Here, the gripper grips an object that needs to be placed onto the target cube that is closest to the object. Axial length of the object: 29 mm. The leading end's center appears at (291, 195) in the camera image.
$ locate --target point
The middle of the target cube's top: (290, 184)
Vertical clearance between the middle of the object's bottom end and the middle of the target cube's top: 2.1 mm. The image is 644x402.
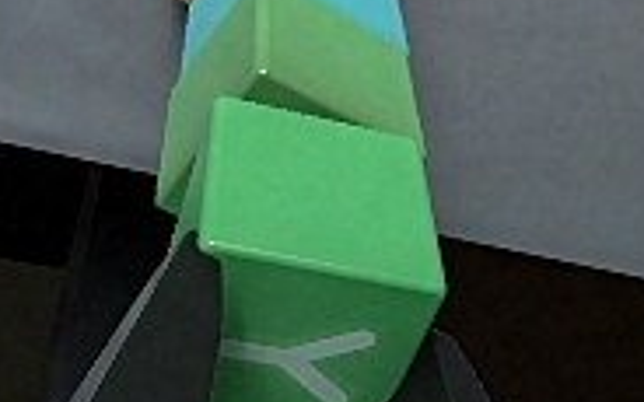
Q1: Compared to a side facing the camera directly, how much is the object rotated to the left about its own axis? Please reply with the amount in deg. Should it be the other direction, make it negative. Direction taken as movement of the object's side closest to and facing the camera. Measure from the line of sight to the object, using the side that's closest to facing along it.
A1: -16
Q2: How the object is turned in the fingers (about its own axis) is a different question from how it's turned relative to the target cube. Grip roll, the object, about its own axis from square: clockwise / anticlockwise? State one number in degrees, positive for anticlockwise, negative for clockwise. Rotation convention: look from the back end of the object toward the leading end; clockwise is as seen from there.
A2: 15
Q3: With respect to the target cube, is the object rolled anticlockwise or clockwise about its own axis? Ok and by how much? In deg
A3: 18 deg anticlockwise
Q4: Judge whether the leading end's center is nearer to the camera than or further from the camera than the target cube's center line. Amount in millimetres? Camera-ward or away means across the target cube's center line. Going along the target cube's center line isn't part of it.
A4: 0.4 mm further
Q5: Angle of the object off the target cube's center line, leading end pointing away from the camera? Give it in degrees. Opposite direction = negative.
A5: 0
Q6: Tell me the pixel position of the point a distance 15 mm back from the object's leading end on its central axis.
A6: (292, 270)
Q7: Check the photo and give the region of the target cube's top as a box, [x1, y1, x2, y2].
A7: [149, 65, 433, 286]
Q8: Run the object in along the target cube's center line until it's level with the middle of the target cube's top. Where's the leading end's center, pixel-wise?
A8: (291, 186)
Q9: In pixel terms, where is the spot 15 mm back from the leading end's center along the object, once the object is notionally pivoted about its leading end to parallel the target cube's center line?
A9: (293, 270)
